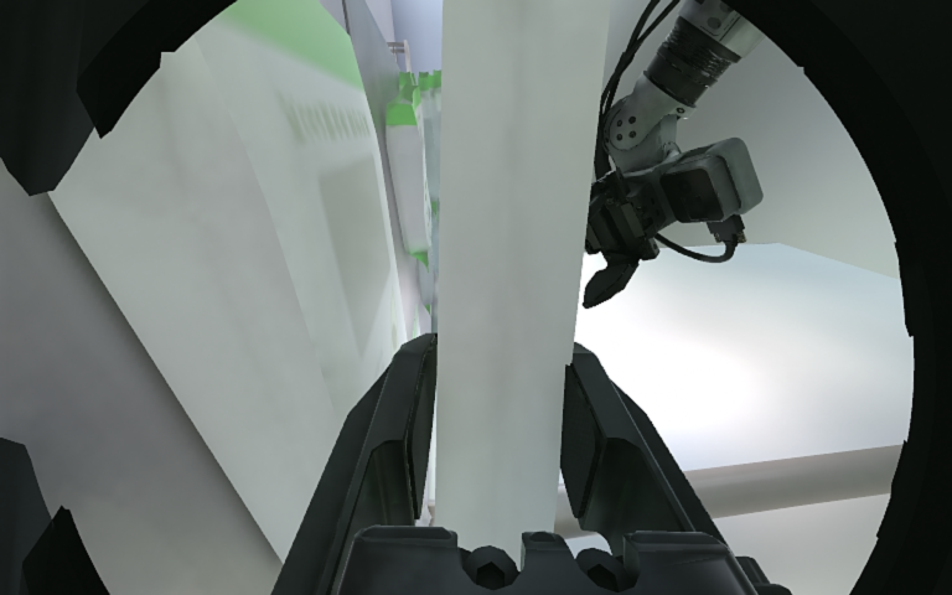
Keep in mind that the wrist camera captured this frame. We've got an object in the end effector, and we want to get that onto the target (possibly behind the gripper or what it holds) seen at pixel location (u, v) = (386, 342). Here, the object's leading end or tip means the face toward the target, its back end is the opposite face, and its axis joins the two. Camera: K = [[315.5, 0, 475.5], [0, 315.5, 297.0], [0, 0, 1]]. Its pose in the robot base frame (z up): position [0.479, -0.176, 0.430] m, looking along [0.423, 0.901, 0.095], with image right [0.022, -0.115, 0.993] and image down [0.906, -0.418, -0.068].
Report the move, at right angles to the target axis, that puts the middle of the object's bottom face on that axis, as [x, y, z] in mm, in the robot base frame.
[17.1, 6.9, 0.0]

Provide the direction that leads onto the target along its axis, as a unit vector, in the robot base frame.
[0.00, 0.00, -1.00]

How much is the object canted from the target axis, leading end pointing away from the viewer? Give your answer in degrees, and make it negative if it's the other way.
4

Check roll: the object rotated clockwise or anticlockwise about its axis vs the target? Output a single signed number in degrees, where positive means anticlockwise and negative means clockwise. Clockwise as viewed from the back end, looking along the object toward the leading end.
-16

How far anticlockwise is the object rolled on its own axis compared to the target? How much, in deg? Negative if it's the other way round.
-16

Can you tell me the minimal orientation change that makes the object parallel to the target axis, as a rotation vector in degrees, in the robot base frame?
[-6, -4, 0]

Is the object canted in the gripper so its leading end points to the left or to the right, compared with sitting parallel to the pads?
left

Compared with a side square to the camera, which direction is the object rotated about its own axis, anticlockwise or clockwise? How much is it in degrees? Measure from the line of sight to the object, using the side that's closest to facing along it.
anticlockwise, 15°

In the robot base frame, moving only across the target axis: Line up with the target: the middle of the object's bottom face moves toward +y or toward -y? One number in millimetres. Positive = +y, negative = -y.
6.9

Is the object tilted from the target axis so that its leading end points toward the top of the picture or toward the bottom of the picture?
up

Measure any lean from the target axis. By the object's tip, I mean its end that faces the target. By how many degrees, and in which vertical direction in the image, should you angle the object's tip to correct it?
6° down

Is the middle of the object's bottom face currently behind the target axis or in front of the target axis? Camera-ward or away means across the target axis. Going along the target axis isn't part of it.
in front

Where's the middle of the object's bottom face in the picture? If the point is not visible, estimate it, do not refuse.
[451, 312]

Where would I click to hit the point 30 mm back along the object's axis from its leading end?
[518, 315]

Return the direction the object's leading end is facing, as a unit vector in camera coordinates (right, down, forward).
[-1.00, -0.04, -0.02]

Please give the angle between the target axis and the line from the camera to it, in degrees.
79°

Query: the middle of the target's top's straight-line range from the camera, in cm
15.9 cm

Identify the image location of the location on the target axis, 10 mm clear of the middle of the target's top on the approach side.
[407, 340]
